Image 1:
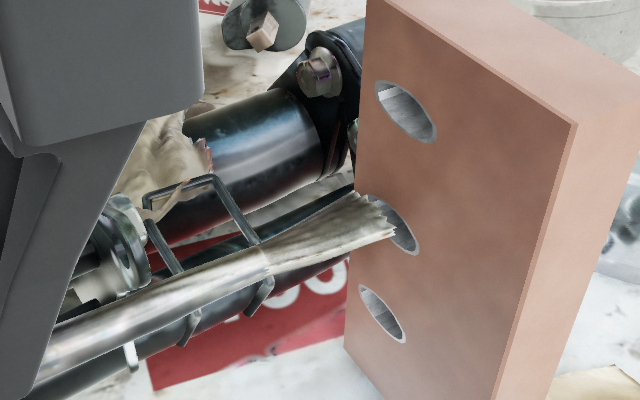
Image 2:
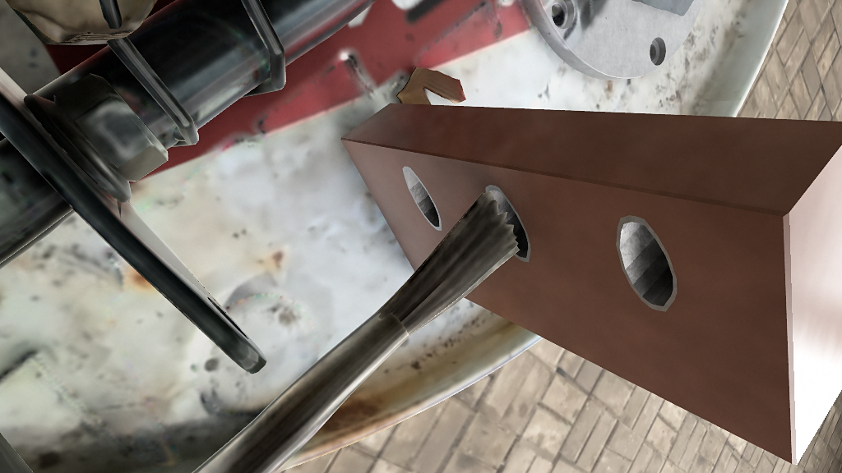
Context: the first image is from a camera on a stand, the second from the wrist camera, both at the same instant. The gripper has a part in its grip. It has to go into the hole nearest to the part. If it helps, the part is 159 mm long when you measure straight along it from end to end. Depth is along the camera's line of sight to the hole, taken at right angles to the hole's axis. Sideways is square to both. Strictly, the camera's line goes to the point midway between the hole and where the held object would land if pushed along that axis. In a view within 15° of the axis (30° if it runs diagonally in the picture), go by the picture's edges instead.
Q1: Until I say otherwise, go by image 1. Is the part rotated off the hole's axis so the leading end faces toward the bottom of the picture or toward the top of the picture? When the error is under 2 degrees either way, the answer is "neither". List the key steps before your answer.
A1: Leading end at (376, 211)
50 mm back along its center line: (177, 294)
If it were straight, that would be at (177, 294)
The difference has a component of 0.7 px toward the top of the picture
At about 4.88 px/mm, that's 0.7 / 4.88 = 0.1 mm
Its tail end leans asin(0.1 / 50) = 0° that way
Answer: neither

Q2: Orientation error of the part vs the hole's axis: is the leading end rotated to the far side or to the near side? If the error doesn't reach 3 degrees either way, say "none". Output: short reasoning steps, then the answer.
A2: Leading end at (376, 211)
50 mm back along its center line: (177, 294)
If it were straight, that would be at (177, 294)
The difference has a component of 0.6 px to the far side
At about 1.03 px/mm, that's 0.6 / 1.03 = 0.6 mm
Its tail end leans asin(0.6 / 50) = 1° that way, so its leading end points to the near side
Answer: none

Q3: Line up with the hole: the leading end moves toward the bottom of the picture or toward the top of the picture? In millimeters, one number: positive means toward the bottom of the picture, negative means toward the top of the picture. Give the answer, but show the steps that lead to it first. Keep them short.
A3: Leading end at (376, 211), hole at (391, 223)
Gap along the axis ≈ 1.9 mm
Pushed straight in, it lands at (383, 208)
Its miss has a component of 16.9 px toward the top of the picture
Scale that way ≈ 4.29 px/mm
Offset = 16.9 / 4.29 = 3.9 mm
Answer: +3.9

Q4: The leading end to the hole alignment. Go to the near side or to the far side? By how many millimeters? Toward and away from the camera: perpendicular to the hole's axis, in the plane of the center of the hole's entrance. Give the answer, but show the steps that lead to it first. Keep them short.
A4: Image 1: leading end at (376, 211), hole at (391, 223)
Image 2: leading end at (504, 219), hole at (508, 225)
Let g be the gap along the axis, d the offset away from image 1's camera, and s the offset downward in image 1
s ≈ -3.9 mm
In image 1 it looks 2.1 mm out along the axis: 0.87 g + 0.48 d + 0.01 s = 2.1
In image 2 it looks -1.5 mm across the axis (down is positive): -0.99 d + 0.17 s = -1.5
Solving: g = 2.0 mm, d = 0.8 mm
Answer: near side, 0.8 mm
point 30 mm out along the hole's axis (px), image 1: (279, 271)
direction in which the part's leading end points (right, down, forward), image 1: [0.85, -0.33, 0.41]
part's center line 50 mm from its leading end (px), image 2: (309, 392)
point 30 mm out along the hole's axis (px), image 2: (406, 319)
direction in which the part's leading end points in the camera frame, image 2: [0.72, -0.60, 0.34]
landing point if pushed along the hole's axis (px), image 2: (510, 214)

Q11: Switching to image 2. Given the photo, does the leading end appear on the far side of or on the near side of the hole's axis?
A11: near side
